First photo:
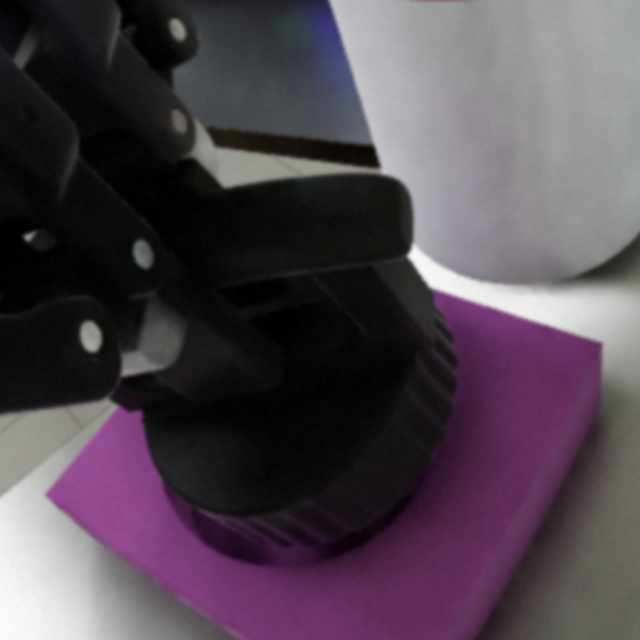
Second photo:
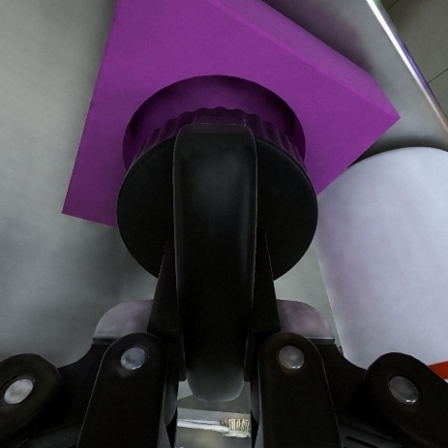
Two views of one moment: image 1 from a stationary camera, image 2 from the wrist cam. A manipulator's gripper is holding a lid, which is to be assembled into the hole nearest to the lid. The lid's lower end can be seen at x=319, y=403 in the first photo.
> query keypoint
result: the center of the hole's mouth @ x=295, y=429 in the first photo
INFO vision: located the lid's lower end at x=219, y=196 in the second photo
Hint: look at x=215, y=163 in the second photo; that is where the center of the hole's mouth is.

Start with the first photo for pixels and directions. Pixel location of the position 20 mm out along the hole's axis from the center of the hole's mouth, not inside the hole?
x=271, y=386

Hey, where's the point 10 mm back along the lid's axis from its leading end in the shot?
x=296, y=384

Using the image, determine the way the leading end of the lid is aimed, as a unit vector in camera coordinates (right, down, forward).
[0.59, 0.61, 0.53]

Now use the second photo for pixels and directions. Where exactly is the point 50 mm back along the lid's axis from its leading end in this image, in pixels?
x=216, y=292

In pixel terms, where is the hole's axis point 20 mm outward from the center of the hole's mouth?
x=217, y=200

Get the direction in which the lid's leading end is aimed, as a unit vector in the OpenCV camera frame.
[-0.01, -0.60, 0.80]

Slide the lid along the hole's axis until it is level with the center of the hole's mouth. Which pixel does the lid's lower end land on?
x=218, y=178

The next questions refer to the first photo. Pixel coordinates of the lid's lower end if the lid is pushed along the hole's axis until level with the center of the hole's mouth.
x=329, y=424

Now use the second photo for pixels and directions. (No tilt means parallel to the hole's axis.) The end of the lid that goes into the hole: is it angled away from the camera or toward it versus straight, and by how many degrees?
Away from the camera, 15.3°

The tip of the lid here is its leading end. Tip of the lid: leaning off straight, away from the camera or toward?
Away

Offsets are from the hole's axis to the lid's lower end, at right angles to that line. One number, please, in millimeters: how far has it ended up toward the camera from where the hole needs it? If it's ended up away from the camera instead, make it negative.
-8.2 mm

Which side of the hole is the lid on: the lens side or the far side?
the far side

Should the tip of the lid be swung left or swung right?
It should be swung left.
